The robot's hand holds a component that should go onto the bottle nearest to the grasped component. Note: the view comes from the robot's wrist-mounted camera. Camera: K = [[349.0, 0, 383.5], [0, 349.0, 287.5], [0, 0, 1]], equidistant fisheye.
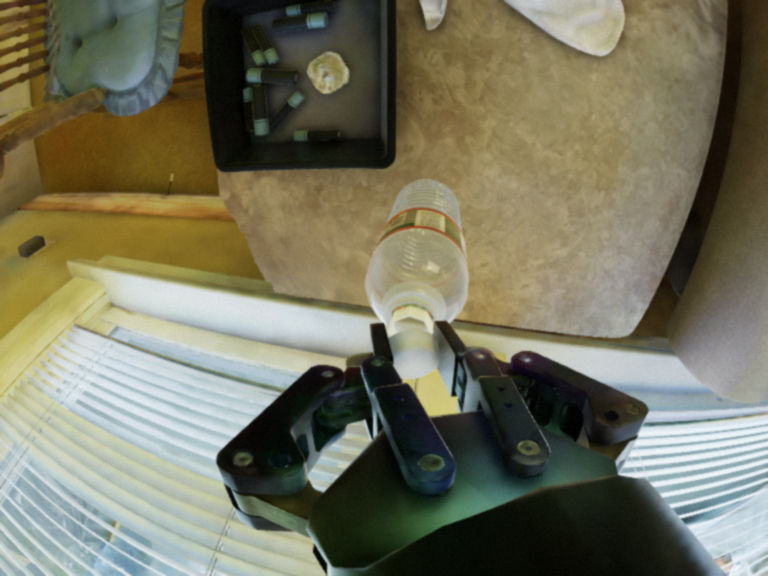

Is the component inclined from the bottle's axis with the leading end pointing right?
no
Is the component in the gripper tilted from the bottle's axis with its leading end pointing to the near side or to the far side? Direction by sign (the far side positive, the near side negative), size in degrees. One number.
-11
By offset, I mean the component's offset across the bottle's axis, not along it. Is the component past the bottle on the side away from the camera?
Yes
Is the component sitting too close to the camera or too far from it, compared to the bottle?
Too far
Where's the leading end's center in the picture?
(409,347)
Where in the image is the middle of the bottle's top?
(410,332)
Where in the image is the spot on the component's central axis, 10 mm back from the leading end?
(412,364)
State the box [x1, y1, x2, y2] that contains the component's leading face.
[381, 329, 437, 363]
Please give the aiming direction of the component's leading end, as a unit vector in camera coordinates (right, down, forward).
[-0.09, -0.69, 0.72]
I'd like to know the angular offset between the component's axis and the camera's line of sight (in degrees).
54°
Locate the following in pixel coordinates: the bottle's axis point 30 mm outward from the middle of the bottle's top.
(403,375)
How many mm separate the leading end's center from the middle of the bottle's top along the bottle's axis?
7 mm
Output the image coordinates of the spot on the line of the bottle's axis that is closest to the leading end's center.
(409,341)
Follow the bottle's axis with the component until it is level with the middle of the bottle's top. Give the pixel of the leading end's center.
(410,337)
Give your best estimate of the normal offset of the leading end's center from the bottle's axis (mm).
4 mm
